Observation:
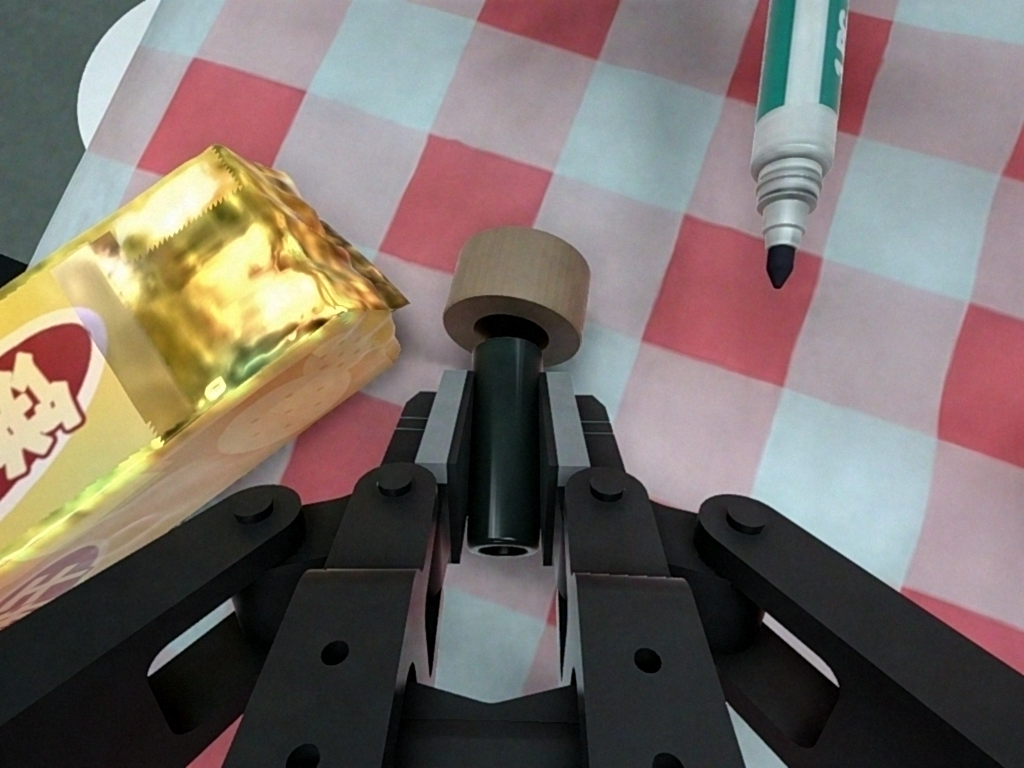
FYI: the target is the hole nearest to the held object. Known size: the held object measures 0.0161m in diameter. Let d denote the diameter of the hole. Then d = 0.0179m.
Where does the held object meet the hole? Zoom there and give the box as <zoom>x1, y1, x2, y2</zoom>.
<zoom>280, 250, 700, 670</zoom>
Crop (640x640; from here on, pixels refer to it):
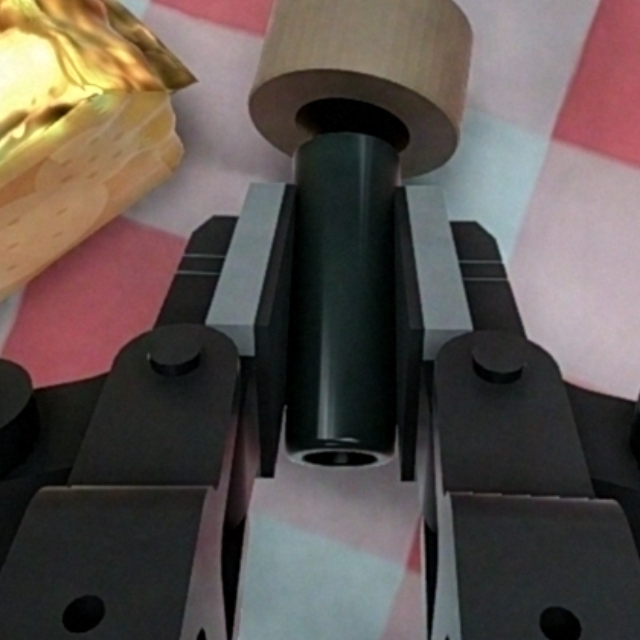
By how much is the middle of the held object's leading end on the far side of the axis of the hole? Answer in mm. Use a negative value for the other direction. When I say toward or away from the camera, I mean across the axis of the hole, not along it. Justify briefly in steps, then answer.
Leading end at (346, 160), hole at (352, 130)
Gap along the axis ≈ 5.1 mm
Pushed straight in, it lands at (352, 131)
Its miss has a component of 0.7 px away from the camera
Scale that way ≈ 3.21 px/mm
Offset = 0.7 / 3.21 = 0.2 mm
Final answer: +0.2
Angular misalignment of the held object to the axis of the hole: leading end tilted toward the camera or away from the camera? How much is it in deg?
Away, 5°
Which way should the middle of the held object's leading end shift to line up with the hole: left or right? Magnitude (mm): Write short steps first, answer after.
Leading end at (346, 160), hole at (352, 130)
Gap along the axis ≈ 5.1 mm
Pushed straight in, it lands at (352, 131)
Its miss has a component of 0.6 px right
Scale that way ≈ 6.53 px/mm
Offset = 0.6 / 6.53 = 0.1 mm
Final answer: Left, 0.1 mm
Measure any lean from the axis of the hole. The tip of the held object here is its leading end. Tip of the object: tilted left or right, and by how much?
Left by 9°
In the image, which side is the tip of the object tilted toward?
Left
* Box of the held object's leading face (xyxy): [293, 130, 400, 186]
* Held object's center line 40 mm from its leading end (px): (340, 428)
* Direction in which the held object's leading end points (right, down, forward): [0.02, -0.88, 0.48]
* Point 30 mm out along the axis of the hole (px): (313, 317)
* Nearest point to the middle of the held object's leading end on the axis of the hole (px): (346, 159)
